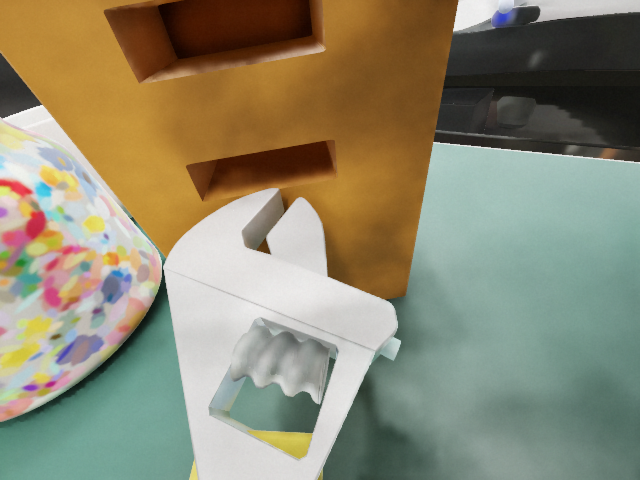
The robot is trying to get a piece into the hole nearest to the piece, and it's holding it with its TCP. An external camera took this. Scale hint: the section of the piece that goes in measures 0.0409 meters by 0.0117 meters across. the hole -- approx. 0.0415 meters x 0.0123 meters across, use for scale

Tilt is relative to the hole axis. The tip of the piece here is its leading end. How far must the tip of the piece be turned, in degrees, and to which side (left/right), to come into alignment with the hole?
6.6 degrees, left
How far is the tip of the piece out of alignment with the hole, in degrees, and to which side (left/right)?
6.6 degrees, right
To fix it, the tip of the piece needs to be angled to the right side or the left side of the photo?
It needs to be angled to the left side.
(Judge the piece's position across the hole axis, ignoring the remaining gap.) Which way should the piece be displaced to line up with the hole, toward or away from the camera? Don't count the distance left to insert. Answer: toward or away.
toward
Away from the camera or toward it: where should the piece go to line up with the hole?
Toward it
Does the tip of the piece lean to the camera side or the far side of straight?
It leans to the camera side, by 11.5°.
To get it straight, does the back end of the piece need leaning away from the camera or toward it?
Toward the camera
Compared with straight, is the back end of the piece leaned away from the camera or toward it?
Away from the camera
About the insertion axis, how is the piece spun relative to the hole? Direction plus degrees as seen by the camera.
CW 4.1°
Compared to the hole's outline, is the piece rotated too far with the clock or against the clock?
with
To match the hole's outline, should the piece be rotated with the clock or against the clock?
against
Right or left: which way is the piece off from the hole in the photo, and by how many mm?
Right, 2.5 mm
